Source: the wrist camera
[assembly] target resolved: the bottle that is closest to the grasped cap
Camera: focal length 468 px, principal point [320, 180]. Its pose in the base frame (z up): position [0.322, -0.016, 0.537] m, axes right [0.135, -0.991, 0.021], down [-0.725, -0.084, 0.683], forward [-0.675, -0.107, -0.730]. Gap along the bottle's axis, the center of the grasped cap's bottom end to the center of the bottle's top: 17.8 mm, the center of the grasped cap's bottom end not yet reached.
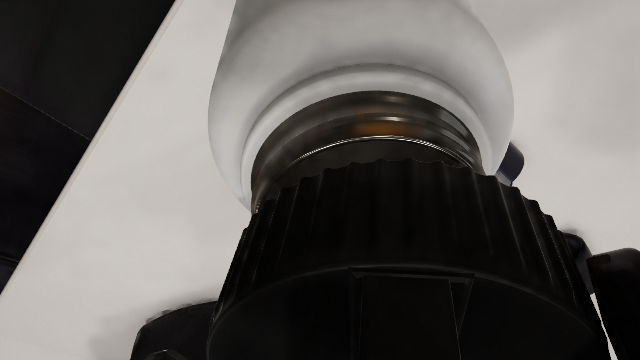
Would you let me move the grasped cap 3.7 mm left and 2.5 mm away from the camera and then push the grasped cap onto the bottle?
No. Tilt the grasped cap's tail end 7° right and 3° away from the camera, pivoting on its leading end. Then make that move, and push it straight on.
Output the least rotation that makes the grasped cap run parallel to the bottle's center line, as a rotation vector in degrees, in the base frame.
[7, -1, 0]
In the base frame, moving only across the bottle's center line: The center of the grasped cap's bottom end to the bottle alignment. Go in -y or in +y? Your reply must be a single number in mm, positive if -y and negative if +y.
-2.8
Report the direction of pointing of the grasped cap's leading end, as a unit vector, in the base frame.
[-0.02, -0.13, -0.99]
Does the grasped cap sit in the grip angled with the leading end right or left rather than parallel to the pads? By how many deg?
0°
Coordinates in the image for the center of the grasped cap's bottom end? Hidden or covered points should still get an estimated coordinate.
[395, 282]
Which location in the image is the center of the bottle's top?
[370, 228]
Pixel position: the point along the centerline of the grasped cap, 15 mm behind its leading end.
[396, 346]
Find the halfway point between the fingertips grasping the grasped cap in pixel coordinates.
[361, 274]
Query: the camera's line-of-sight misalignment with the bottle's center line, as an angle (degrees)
50°
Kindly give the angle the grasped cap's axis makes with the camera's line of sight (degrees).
53°
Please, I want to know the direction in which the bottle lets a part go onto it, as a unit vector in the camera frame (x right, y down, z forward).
[-0.02, -0.68, 0.73]
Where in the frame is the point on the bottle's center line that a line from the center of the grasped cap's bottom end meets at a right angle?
[378, 290]
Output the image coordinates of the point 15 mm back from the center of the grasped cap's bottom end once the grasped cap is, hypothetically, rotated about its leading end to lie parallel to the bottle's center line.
[405, 348]
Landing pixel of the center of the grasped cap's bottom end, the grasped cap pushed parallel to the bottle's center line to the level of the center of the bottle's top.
[384, 219]
